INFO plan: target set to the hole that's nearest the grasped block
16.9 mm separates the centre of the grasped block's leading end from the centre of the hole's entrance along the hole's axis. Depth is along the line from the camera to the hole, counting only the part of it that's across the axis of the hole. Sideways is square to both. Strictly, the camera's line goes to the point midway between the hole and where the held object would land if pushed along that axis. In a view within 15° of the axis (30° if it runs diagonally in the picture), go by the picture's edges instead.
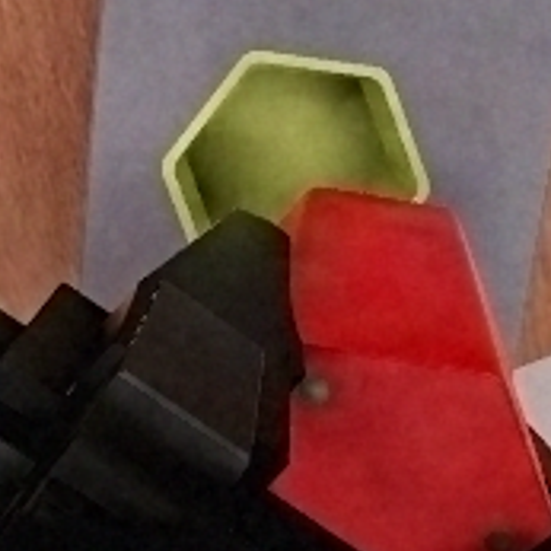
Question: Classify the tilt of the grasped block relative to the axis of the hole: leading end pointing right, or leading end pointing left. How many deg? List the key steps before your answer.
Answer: Leading end at (357, 305)
30 mm back along its center line: (354, 446)
If it were straight, that would be at (409, 419)
The difference has a component of 62.0 px left
At about 8.48 px/mm, that's 62.0 / 8.48 = 7.3 mm
Its back end leans asin(7.3 / 30) = 14° that way, so its leading end points right
So: 14 degrees right

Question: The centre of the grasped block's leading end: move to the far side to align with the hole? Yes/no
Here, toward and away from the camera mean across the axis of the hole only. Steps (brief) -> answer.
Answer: Leading end at (357, 305), hole at (297, 180)
Gap along the axis ≈ 16.9 mm
Pushed straight in, it lands at (338, 263)
Its miss has a component of 92.9 px to the far side
Scale that way ≈ 5.14 px/mm
Offset = 92.9 / 5.14 = 18.1 mm
So: No
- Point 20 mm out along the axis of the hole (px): (313, 217)
